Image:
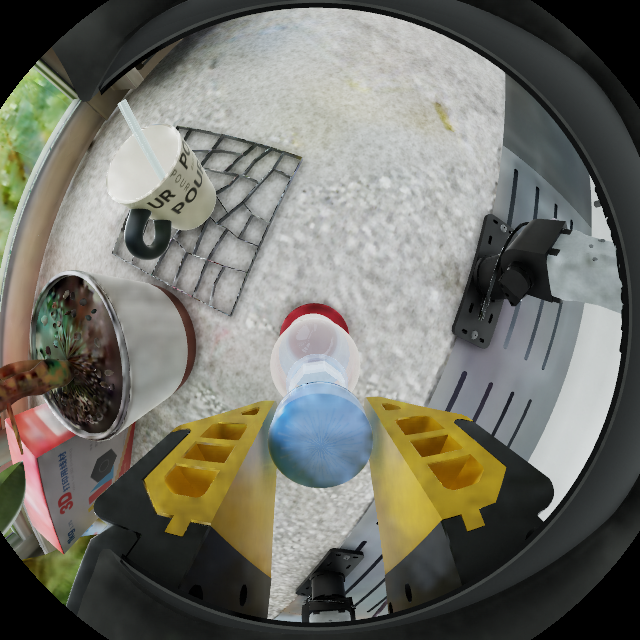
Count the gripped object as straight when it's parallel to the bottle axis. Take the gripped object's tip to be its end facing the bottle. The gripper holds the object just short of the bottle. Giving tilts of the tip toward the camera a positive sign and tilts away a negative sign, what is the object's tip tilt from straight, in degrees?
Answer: -6°
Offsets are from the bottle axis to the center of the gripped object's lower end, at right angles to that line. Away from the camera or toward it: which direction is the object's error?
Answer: Away from the camera.
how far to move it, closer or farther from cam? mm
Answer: closer, 2 mm
